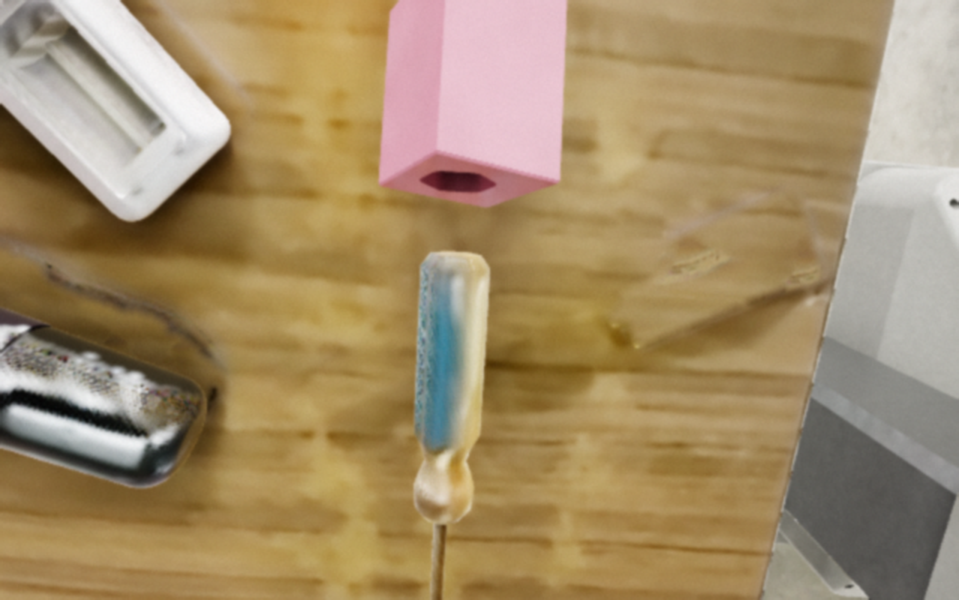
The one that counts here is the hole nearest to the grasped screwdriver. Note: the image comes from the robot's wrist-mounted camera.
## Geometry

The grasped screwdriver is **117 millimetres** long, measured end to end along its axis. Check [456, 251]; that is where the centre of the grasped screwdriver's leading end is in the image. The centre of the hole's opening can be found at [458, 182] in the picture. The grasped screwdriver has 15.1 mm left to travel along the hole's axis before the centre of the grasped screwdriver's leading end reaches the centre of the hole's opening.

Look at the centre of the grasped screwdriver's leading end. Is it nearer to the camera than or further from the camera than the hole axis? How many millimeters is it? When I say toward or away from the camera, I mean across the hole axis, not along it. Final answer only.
nearer, 4.1 mm

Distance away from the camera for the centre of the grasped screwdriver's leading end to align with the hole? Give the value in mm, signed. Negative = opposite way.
4.1
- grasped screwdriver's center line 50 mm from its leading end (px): [443, 487]
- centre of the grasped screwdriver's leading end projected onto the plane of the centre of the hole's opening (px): [460, 176]
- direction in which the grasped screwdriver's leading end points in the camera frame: [0.06, -0.98, -0.18]

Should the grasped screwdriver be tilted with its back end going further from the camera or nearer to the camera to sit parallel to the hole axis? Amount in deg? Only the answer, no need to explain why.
nearer, 15°
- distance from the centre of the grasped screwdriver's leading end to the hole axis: 4.1 mm
